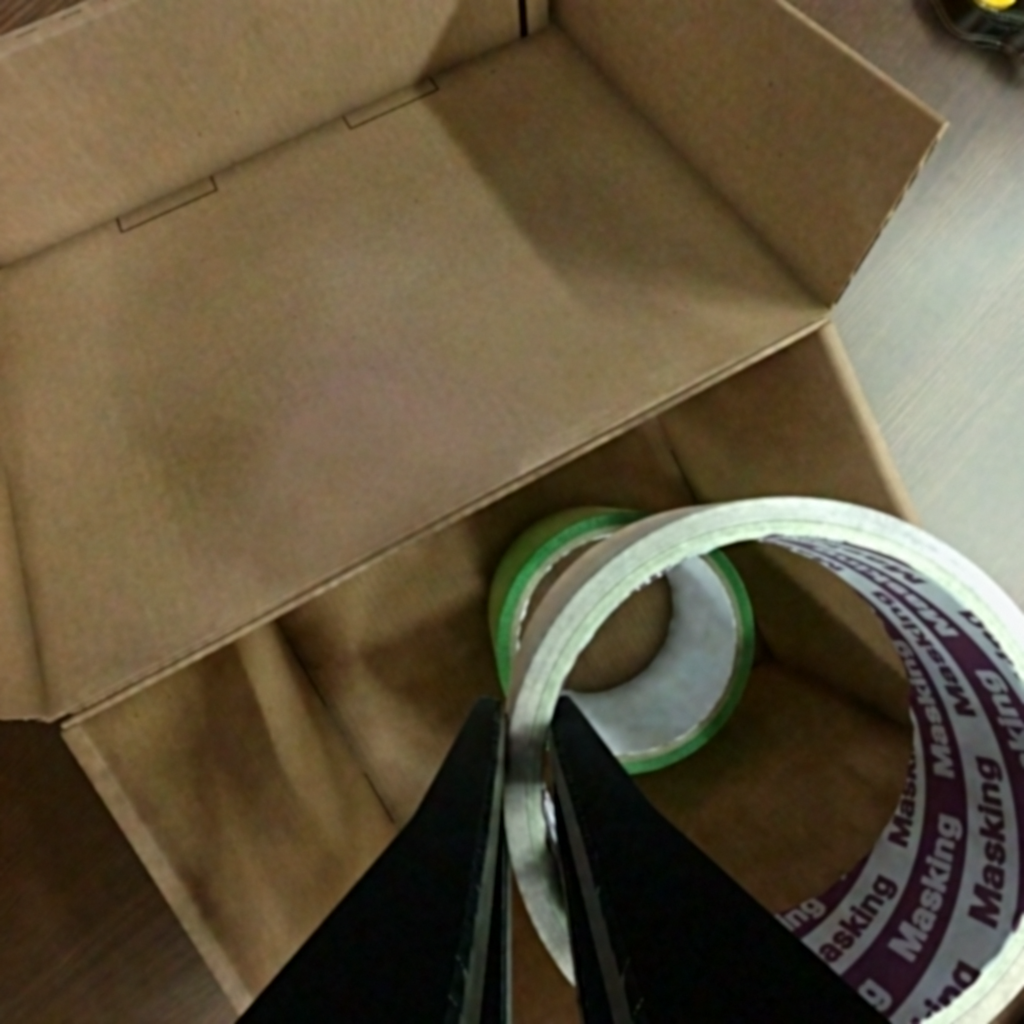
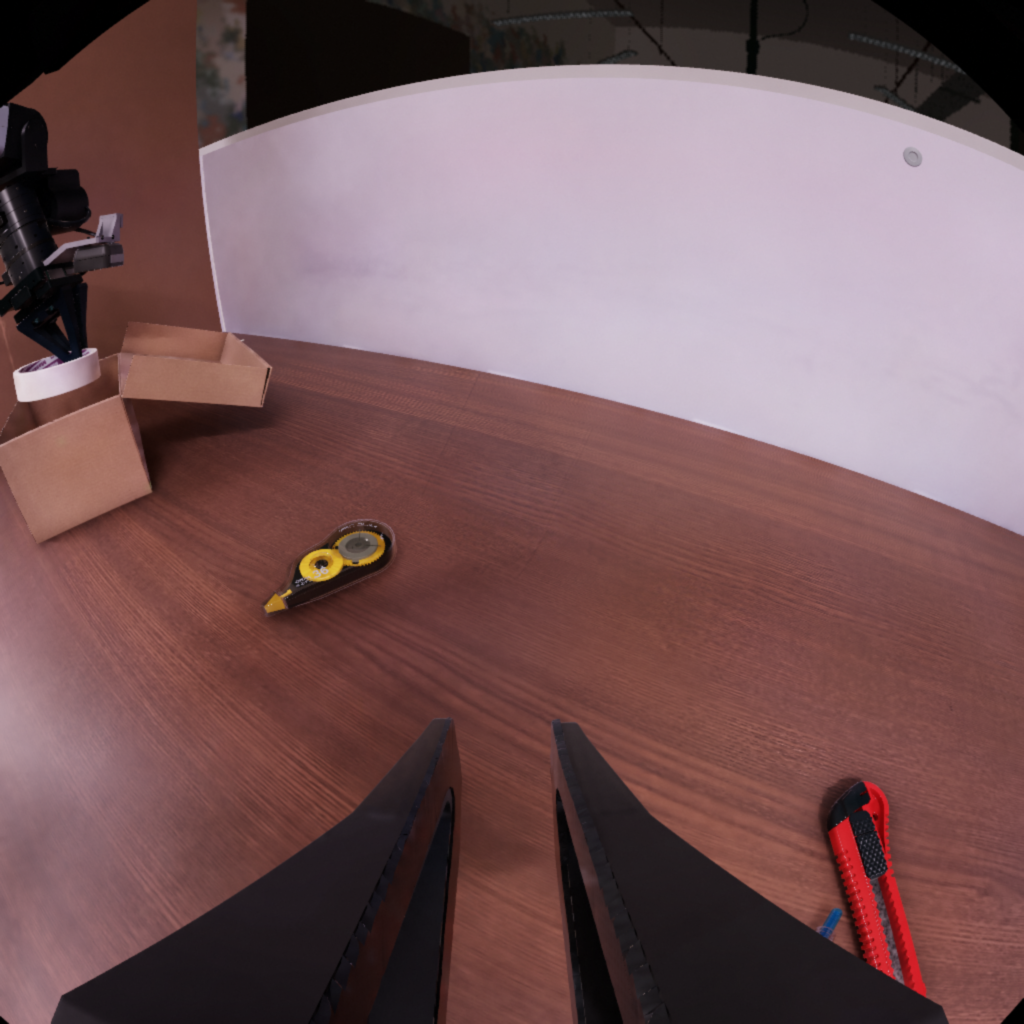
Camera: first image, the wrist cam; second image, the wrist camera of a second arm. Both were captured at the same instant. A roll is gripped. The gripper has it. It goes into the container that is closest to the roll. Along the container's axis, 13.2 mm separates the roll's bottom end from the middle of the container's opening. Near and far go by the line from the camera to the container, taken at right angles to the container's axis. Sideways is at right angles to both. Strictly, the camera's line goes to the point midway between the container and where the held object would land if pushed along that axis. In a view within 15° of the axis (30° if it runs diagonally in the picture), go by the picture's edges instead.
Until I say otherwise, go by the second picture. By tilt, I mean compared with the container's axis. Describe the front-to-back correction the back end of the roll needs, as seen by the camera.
Leaning toward the camera
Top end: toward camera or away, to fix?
toward
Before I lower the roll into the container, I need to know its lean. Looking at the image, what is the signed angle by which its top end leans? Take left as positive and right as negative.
-7°
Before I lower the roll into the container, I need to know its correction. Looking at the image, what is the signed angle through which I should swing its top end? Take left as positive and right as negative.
7°
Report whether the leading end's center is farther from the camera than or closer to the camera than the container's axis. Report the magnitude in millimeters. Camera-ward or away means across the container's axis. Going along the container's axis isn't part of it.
closer, 26 mm
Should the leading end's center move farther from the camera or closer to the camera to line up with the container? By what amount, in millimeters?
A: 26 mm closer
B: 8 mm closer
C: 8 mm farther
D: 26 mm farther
D
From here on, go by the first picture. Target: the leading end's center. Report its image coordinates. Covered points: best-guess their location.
[723, 723]
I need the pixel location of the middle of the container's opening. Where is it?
[599, 760]
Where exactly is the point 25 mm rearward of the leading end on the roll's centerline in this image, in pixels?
[794, 788]
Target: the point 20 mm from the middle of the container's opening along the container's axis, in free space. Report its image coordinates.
[629, 820]
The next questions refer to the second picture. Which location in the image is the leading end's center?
[58, 386]
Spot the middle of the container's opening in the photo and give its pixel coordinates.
[63, 392]
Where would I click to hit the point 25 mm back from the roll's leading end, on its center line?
[54, 360]
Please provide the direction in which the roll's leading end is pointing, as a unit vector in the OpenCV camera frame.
[-0.08, 0.87, 0.48]
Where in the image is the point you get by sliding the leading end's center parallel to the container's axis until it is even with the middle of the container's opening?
[62, 398]
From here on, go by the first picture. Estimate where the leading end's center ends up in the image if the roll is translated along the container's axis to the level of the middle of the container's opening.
[693, 696]
